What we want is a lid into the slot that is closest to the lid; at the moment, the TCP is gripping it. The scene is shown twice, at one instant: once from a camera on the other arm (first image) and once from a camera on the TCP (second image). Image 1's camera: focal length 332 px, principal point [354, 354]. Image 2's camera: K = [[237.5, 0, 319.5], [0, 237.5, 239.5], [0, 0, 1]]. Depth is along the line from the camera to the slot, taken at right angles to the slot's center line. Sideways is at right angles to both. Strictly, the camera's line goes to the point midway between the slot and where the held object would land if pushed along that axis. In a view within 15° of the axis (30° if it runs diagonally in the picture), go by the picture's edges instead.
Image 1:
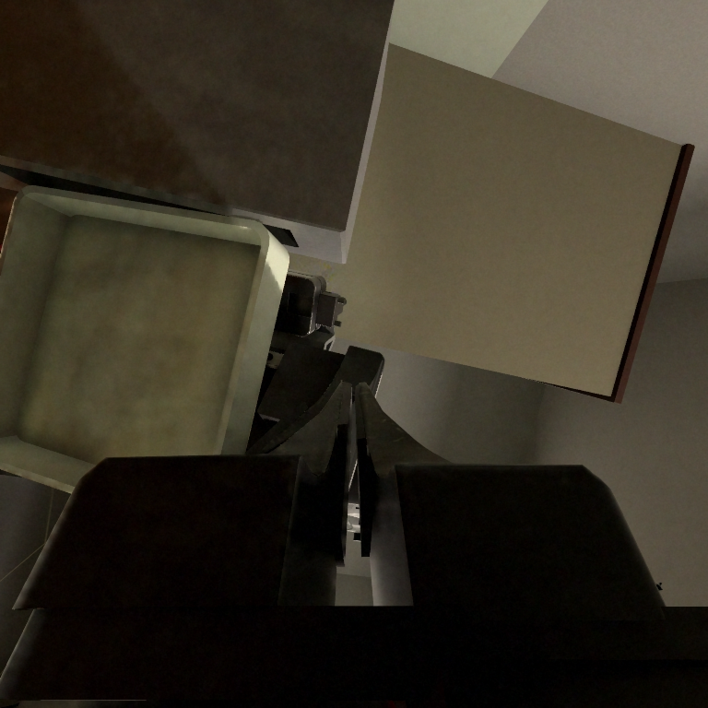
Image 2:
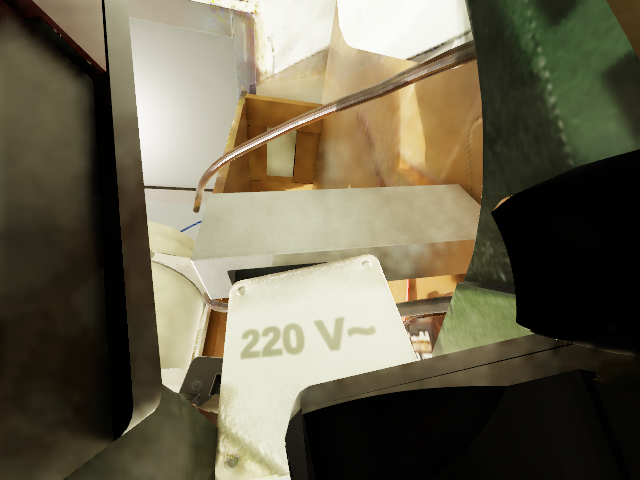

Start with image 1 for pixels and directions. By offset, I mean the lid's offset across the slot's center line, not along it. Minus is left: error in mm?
1 mm

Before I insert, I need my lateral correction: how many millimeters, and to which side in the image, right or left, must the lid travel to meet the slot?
1 mm, left

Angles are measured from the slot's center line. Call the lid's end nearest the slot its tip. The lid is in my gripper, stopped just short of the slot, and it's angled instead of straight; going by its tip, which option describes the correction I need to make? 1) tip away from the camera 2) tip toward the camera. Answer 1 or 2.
2

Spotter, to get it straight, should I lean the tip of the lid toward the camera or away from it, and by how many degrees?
Toward the camera, 3°

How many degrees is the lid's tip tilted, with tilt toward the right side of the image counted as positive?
3°

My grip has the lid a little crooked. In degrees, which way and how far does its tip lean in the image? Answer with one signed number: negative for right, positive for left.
-3°
